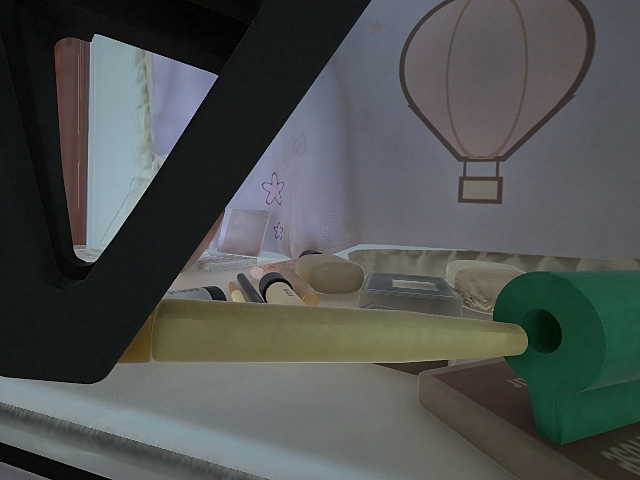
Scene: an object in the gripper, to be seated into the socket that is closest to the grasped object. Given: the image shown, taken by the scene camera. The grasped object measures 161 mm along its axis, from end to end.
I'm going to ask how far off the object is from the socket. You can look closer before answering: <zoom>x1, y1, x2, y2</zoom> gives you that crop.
<zoom>390, 230, 640, 480</zoom>
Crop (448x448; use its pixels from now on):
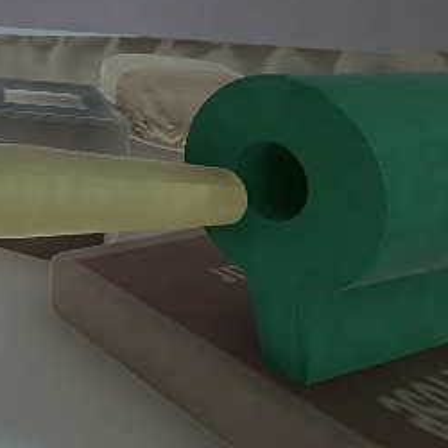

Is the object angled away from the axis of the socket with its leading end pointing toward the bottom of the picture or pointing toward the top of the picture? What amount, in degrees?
6° down

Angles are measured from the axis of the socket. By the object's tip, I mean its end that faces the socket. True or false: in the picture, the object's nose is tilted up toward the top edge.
False

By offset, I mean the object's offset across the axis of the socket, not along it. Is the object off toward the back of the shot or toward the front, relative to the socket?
Toward the back

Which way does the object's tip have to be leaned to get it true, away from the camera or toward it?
Away

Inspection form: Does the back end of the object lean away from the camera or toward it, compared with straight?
The back end leans 3° away from the camera.
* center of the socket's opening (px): (270, 180)
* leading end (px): (230, 195)
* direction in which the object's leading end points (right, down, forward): [0.95, 0.10, 0.31]
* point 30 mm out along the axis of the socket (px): (96, 199)
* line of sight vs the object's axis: 43°
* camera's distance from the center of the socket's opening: 10.6 cm
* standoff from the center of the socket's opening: 6.0 mm
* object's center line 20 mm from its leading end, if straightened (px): (114, 209)
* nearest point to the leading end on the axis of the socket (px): (239, 184)
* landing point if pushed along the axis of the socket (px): (261, 192)
